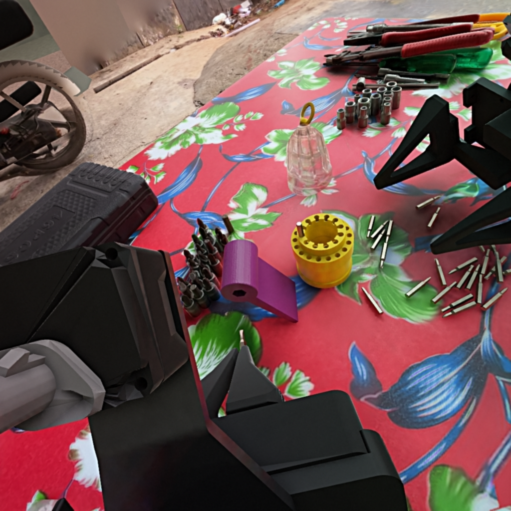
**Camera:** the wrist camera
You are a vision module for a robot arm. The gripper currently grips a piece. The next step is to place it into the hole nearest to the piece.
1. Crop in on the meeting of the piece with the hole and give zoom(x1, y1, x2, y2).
zoom(190, 270, 290, 370)
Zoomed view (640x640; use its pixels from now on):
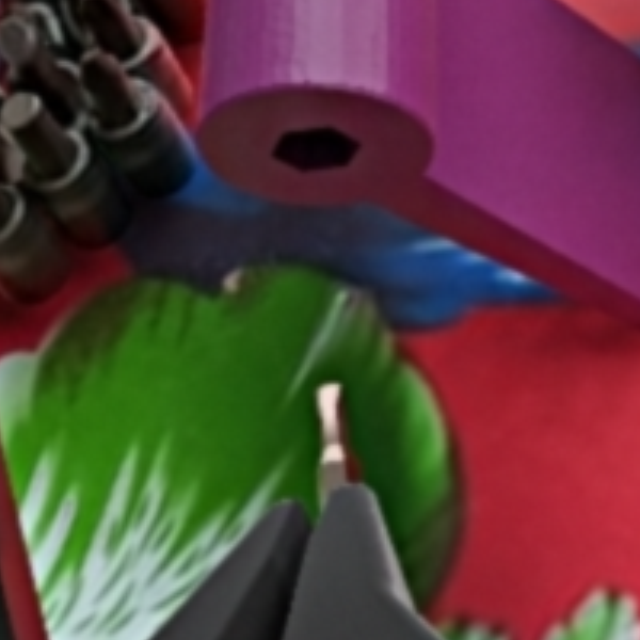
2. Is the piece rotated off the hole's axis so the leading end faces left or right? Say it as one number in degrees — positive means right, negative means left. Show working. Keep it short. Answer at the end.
Leading end at x=328, y=386
10 mm back along its center line: x=339, y=478
If it were straight, that would be at x=324, y=483
The difference has a component of 14.1 px right
At about 10.26 px/mm, that's 14.1 / 10.26 = 1.4 mm
Its tail end leans asin(1.4 / 10) = 8° that way, so its leading end points left
Final answer: -8
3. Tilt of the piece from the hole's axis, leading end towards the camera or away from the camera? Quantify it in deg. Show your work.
Leading end at x=328, y=386
10 mm back along its center line: x=339, y=478
If it were straight, that would be at x=324, y=483
The difference has a component of 3.5 px towards the camera
At about 3.76 px/mm, that's 3.5 / 3.76 = 0.9 mm
Its tail end leans asin(0.9 / 10) = 5° that way, so its leading end points away from the camera
Final answer: away, 5°
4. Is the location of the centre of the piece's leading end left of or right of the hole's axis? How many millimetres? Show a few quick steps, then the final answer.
Leading end at x=328, y=386, hole at x=315, y=149
Gap along the axis ≈ 29.2 mm
Pushed straight in, it lands at x=337, y=134
Its miss has a component of 20.5 px right
Scale that way ≈ 9.08 px/mm
Offset = 20.5 / 9.08 = 2.3 mm
Final answer: right, 2.3 mm
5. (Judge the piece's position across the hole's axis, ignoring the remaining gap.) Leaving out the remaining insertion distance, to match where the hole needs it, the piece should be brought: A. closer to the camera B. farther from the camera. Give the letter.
B
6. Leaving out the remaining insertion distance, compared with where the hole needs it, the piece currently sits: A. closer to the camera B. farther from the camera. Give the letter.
A
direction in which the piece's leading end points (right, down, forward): [-0.14, -0.74, 0.66]
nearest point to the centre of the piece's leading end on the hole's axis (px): x=305, y=399
